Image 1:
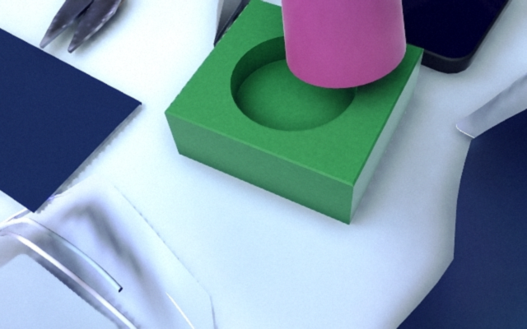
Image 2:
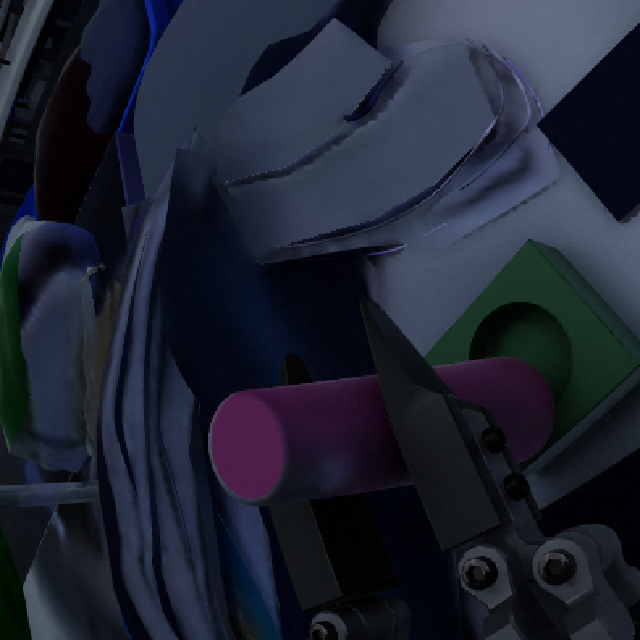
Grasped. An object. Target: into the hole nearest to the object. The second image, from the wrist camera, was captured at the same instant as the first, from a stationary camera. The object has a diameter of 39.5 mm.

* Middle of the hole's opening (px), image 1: (293,80)
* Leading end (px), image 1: (345,50)
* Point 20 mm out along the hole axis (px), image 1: (291,37)
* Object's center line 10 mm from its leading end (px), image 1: (342,24)
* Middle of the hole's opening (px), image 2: (518,360)
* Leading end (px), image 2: (501,411)
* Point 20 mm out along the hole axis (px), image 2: (489,362)
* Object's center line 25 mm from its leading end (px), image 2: (476,416)
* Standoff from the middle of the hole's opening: 8.5 mm
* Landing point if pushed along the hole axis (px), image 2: (513,409)
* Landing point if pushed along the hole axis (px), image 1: (343,67)
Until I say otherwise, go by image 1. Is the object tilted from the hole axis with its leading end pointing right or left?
Right
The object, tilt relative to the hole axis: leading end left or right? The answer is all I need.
Right
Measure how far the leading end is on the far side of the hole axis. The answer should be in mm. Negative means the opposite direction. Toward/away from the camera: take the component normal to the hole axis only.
5.5
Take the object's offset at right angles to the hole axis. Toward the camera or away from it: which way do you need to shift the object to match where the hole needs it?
Toward
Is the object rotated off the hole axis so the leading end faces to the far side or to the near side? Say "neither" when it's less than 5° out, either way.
Near side
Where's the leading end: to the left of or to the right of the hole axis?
Right
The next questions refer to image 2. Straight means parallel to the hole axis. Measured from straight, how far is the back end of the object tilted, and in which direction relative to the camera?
12.1°, toward the camera
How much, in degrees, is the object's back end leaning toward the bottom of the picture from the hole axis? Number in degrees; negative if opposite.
-0.9
